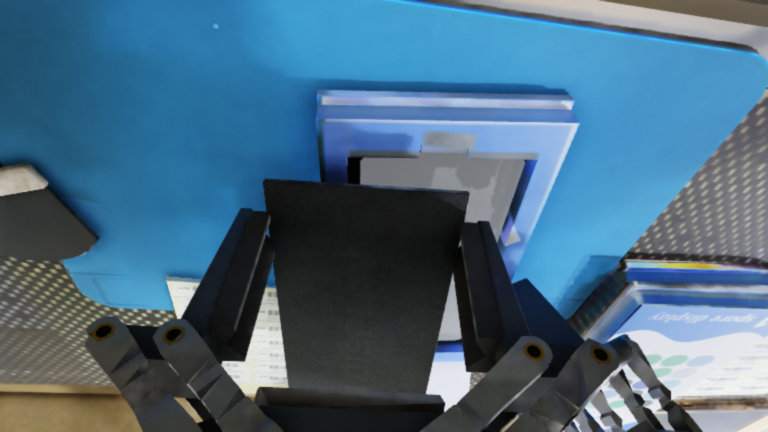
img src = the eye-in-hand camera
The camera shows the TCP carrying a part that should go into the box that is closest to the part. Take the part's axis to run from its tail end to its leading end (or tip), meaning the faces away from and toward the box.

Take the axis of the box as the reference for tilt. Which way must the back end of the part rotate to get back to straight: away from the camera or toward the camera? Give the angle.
Away from the camera, 9°
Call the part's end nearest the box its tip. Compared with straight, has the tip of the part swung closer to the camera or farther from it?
farther
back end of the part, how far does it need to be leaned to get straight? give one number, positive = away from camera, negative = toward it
+9°
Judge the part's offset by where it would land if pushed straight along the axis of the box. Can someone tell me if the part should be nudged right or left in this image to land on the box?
It should be nudged right.
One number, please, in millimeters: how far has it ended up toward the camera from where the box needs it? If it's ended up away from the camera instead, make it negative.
+3.4 mm
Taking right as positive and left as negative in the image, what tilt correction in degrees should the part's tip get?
-3°
